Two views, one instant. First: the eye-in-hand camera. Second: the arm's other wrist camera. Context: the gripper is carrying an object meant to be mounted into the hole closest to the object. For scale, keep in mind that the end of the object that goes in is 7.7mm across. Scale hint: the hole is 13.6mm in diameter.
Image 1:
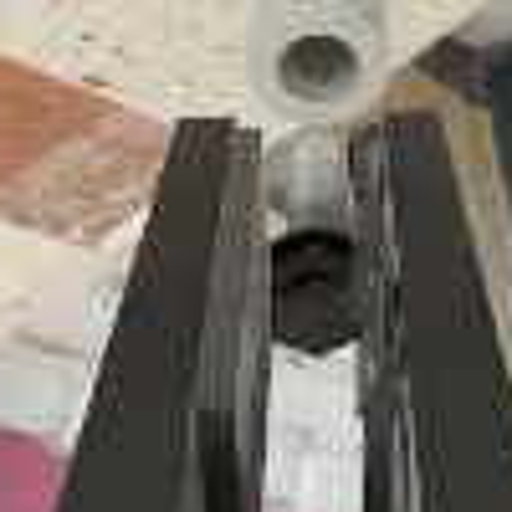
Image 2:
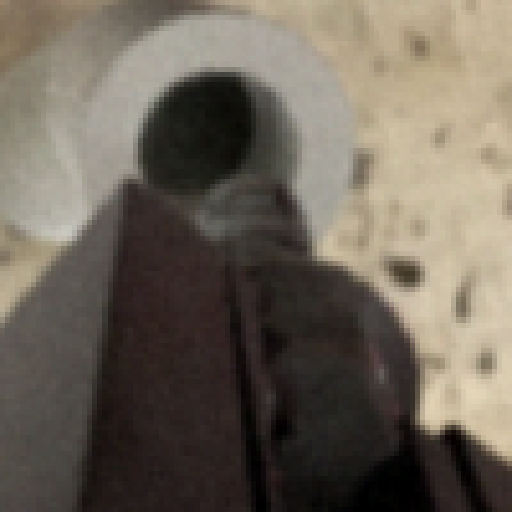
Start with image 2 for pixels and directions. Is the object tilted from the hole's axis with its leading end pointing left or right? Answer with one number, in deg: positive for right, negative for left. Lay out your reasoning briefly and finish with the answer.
Leading end at (250, 226)
20 mm back along its center line: (268, 324)
If it were straight, that would be at (305, 277)
The difference has a component of 36.1 px left
At about 16.34 px/mm, that's 36.1 / 16.34 = 2.2 mm
Its rear end leans asin(2.2 / 20) = 6° that way, so its leading end points right
Answer: 6

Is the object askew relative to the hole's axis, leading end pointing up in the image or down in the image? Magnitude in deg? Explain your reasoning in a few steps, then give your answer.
Leading end at (250, 226)
20 mm back along its center line: (268, 324)
If it were straight, that would be at (305, 277)
The difference has a component of 46.2 px down in the image
At about 16.11 px/mm, that's 46.2 / 16.11 = 2.9 mm
Its rear end leans asin(2.9 / 20) = 8° that way, so its leading end points up in the image
Answer: up, 8°

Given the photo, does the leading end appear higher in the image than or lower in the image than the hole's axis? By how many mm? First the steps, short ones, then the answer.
Leading end at (250, 226), hole at (219, 150)
Gap along the axis ≈ 25.1 mm
Pushed straight in, it lands at (199, 180)
Its miss has a component of 29.0 px down in the image
Scale that way ≈ 11.86 px/mm
Offset = 29.0 / 11.86 = 2.4 mm
Answer: lower, 2.4 mm
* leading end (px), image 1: (317, 156)
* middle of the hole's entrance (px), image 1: (318, 69)
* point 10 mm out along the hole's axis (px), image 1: (319, 107)
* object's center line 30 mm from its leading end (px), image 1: (316, 280)
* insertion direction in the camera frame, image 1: [-0.01, -0.54, 0.84]
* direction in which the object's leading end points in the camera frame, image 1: [0.00, -0.38, 0.93]
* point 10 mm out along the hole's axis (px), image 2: (238, 165)
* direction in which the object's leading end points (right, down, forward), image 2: [-0.04, -0.07, 1.00]
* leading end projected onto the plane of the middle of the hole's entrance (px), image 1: (316, 54)

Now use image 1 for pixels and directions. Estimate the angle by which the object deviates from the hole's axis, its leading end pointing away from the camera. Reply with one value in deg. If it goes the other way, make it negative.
10
